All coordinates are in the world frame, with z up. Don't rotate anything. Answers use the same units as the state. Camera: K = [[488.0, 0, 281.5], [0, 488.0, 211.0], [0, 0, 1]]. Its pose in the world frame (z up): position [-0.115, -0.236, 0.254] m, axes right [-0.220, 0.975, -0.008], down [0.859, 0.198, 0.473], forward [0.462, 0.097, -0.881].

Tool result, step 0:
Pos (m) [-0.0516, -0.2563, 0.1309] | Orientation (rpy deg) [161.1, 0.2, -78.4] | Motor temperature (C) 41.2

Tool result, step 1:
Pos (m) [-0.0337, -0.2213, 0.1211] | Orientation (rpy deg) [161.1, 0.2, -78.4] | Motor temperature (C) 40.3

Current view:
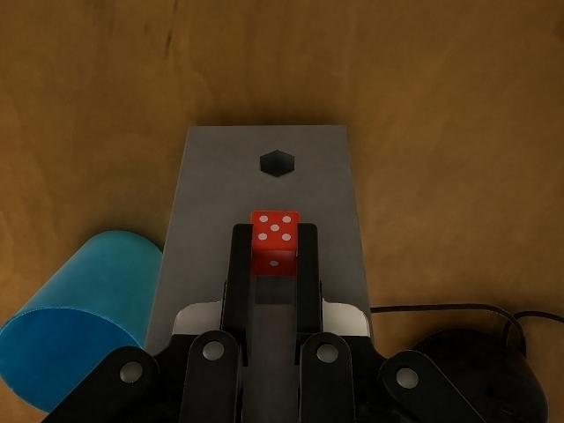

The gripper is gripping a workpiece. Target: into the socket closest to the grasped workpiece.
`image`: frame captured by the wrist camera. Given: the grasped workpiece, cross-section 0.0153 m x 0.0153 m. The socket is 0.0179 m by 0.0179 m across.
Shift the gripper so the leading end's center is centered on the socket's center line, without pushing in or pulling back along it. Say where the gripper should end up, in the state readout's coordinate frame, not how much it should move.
[-0.0347, -0.2218, 0.1181]
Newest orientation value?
[161.1, 0.2, -78.4]
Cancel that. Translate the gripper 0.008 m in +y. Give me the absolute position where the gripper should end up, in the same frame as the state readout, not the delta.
[-0.0337, -0.2133, 0.1211]
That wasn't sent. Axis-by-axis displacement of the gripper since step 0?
[0.0179, 0.0350, -0.0098]
